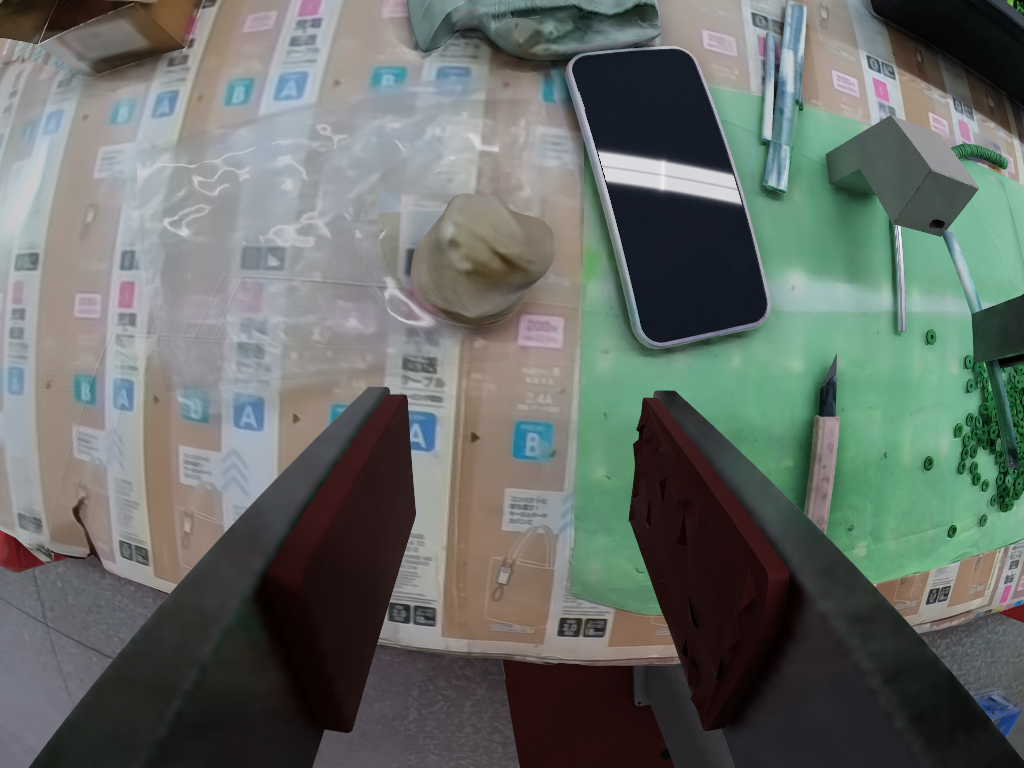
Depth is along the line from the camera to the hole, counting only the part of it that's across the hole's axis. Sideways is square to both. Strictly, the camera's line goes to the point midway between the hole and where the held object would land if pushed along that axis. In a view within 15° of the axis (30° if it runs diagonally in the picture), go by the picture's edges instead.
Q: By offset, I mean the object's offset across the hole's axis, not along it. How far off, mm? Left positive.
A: -2.8 mm

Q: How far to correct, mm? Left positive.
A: 2.8 mm

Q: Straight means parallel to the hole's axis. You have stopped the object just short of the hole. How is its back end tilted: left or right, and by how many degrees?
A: Left, 6°

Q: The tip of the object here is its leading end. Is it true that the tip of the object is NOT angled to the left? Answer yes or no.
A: yes

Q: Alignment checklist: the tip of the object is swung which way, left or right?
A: right
